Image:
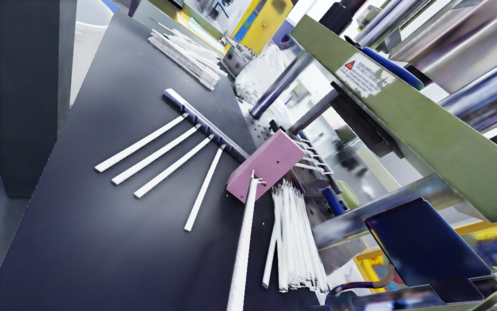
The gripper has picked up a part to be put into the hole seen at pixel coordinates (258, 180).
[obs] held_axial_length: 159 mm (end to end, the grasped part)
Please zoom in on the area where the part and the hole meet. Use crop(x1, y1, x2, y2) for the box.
crop(200, 130, 310, 240)
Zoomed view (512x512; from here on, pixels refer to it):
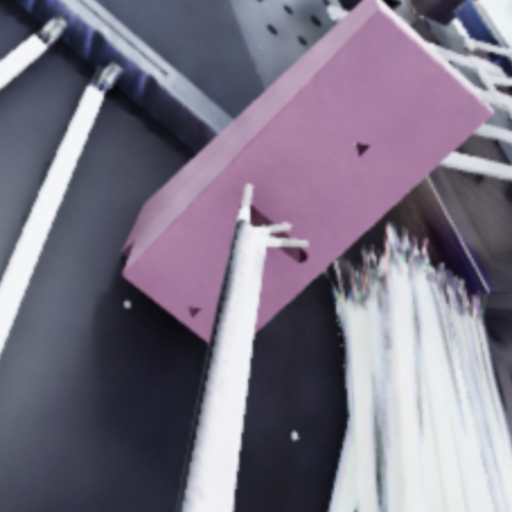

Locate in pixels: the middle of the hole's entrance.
[273, 233]

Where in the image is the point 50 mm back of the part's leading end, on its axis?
[267, 340]

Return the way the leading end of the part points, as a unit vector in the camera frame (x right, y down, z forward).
[0.10, -0.36, 0.93]

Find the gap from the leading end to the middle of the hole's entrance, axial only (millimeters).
21.3 mm

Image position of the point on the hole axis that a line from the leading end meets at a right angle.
[271, 272]

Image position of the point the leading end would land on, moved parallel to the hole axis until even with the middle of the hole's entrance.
[278, 181]

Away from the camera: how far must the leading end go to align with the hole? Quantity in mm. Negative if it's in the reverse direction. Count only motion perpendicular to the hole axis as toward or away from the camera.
16.5

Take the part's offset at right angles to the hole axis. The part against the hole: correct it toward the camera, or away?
away

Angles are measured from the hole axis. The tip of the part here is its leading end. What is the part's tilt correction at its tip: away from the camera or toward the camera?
The tip needs 1.5° away from the camera.

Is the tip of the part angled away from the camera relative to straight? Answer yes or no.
no

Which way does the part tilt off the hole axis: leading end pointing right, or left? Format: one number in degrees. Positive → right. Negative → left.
1.0
